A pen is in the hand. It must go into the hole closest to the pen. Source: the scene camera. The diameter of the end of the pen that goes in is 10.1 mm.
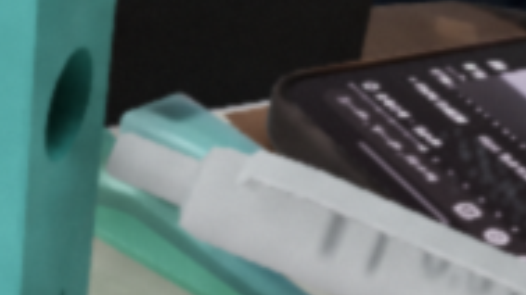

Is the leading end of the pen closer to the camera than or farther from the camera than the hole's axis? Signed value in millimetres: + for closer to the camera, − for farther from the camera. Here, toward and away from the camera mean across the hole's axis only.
-7
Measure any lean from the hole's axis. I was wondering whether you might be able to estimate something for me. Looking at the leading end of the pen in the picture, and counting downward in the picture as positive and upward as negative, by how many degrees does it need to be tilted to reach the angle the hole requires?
+8°
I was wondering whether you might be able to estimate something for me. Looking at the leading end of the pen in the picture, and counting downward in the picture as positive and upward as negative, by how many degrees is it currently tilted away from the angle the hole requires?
-8°
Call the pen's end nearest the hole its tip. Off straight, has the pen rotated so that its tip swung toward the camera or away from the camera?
Toward the camera
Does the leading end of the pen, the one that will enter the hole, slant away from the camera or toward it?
toward
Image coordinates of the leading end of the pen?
(113, 151)
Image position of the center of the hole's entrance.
(69, 104)
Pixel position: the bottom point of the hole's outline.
(53, 162)
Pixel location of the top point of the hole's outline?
(85, 46)
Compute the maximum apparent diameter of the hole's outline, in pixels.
119 px
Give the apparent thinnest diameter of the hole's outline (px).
36 px
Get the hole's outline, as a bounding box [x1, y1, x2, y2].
[44, 46, 92, 162]
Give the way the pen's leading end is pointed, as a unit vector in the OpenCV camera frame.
[-0.91, -0.39, -0.15]
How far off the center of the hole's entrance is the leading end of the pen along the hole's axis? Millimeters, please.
3 mm
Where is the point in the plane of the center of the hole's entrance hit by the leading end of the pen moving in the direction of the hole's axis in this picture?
(81, 142)
